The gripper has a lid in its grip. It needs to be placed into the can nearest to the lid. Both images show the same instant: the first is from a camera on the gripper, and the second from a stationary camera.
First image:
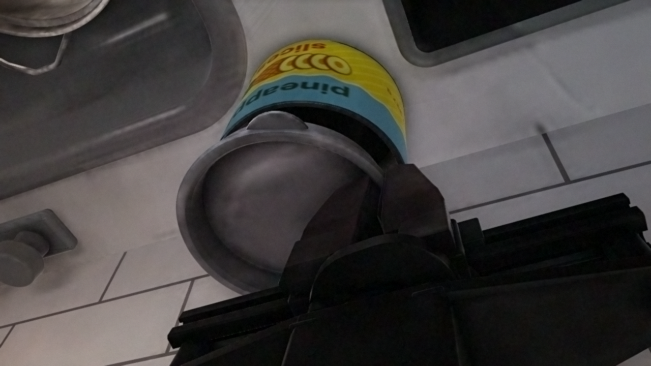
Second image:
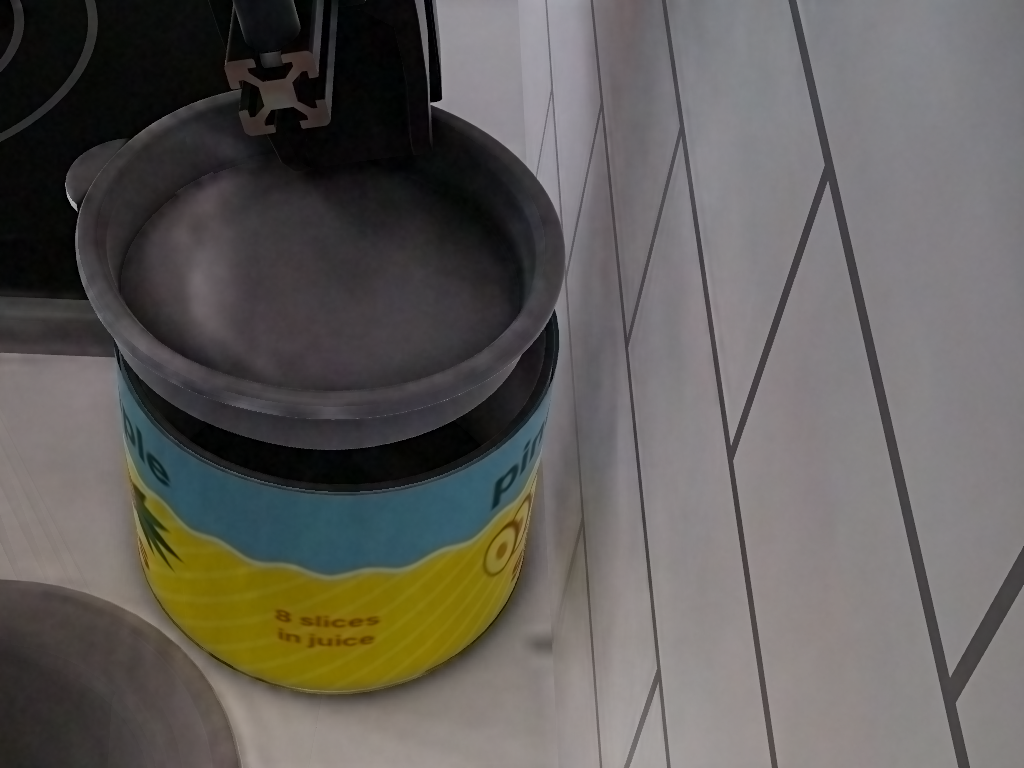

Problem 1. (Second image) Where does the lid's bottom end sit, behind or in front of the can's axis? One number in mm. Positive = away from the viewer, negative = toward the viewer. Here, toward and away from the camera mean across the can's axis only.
-3
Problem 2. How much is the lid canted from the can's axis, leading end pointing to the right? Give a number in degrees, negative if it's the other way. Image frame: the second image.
-1
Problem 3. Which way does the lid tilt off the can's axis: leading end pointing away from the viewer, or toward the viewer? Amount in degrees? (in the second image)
2° toward
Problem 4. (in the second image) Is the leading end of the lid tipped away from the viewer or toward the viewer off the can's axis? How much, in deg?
2° toward
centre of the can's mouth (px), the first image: (308, 191)
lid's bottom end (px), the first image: (292, 205)
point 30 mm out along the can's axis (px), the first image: (295, 255)
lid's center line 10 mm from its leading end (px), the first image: (289, 226)
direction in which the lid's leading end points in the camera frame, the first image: [0.06, -0.58, 0.81]
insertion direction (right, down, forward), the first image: [0.09, -0.58, 0.81]
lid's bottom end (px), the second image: (322, 294)
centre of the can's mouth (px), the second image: (339, 323)
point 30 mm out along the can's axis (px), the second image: (343, 169)
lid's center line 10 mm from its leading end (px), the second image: (324, 241)
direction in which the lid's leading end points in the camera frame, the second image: [-0.10, 0.68, 0.73]
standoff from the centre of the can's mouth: 9 mm
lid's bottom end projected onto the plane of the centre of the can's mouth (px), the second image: (321, 337)
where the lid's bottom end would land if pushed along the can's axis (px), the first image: (296, 187)
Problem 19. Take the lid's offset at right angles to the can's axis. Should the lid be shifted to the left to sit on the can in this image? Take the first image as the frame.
No
